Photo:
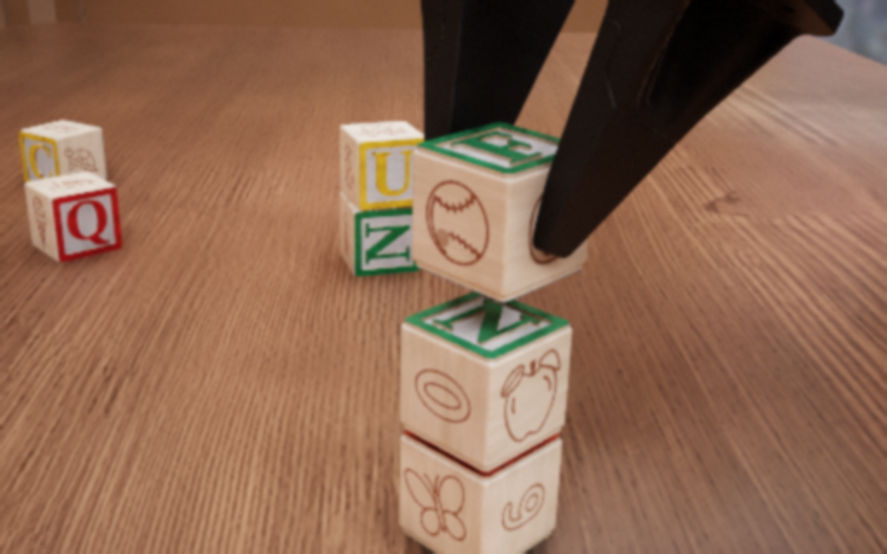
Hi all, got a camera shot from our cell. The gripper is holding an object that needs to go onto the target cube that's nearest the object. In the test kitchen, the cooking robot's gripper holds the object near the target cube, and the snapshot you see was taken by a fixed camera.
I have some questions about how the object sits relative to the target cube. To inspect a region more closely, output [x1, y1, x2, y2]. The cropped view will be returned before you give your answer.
[330, 10, 720, 400]
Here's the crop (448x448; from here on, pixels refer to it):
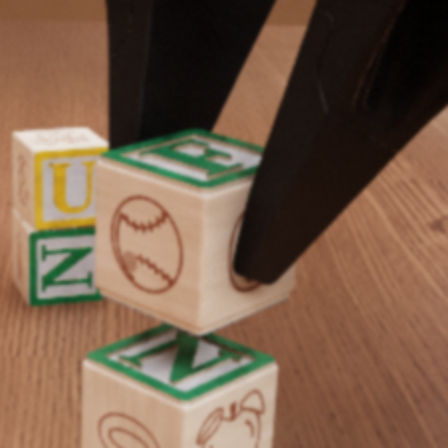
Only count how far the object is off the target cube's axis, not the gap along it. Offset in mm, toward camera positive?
-2.9 mm
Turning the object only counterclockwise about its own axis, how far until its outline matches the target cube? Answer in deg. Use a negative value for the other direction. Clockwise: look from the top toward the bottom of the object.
1
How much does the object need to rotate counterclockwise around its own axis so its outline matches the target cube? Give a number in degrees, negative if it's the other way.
1
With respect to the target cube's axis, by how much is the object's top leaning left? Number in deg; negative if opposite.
0
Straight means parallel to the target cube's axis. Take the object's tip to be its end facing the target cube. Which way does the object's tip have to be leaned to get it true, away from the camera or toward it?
Toward
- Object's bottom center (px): (194, 294)
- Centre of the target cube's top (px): (180, 356)
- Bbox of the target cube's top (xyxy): [82, 318, 278, 401]
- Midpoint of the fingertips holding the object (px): (196, 260)
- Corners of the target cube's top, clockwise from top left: (82, 354), (176, 318), (278, 358), (185, 401)
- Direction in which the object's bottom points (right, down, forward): [-0.02, 0.91, 0.40]
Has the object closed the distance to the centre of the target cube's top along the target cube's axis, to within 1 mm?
No
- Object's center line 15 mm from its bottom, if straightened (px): (197, 225)
